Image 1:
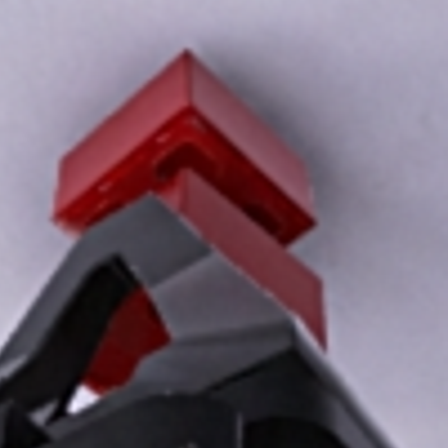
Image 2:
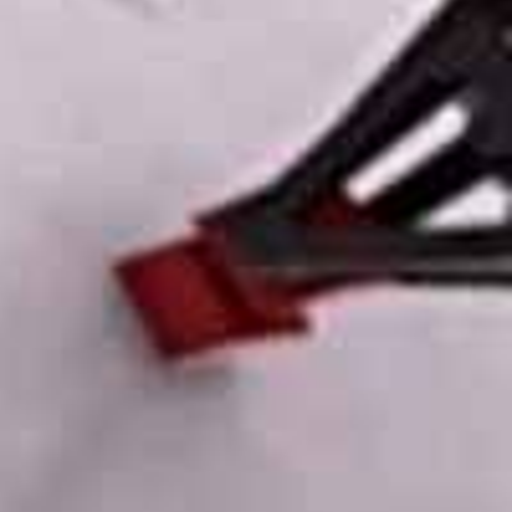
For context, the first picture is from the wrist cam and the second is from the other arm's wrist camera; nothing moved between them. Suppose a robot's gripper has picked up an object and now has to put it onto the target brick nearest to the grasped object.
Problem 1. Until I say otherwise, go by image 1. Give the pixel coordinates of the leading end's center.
[189, 279]

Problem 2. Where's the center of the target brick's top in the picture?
[184, 229]

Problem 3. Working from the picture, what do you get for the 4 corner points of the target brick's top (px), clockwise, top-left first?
[59, 226], [189, 117], [309, 231], [181, 325]

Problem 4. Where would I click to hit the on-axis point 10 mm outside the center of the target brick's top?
[185, 264]

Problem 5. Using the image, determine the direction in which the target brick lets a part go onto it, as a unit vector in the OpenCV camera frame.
[0.00, -0.63, 0.78]

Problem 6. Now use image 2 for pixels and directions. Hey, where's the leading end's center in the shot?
[256, 263]

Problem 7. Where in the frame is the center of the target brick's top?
[257, 283]

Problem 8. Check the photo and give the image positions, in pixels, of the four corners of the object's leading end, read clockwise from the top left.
[185, 217], [253, 208], [327, 309], [260, 321]

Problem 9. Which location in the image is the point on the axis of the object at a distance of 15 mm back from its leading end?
[320, 238]

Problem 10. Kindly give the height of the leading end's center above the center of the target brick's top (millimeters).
4.6

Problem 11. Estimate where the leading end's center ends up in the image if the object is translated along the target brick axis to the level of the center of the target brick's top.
[237, 269]

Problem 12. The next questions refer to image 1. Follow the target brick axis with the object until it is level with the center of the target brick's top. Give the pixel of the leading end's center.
[188, 262]

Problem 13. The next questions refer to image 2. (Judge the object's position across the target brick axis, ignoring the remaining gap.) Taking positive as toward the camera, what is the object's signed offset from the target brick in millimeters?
+4.7 mm

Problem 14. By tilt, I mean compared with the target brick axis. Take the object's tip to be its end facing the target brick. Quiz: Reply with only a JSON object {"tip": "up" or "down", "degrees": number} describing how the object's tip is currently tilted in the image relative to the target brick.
{"tip": "down", "degrees": 4}

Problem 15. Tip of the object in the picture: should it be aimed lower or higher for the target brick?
higher

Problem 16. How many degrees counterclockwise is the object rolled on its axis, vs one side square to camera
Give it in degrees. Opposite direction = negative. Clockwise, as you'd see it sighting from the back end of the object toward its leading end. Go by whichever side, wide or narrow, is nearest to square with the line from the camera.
-7

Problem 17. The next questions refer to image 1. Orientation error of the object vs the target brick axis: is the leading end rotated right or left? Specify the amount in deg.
4° right
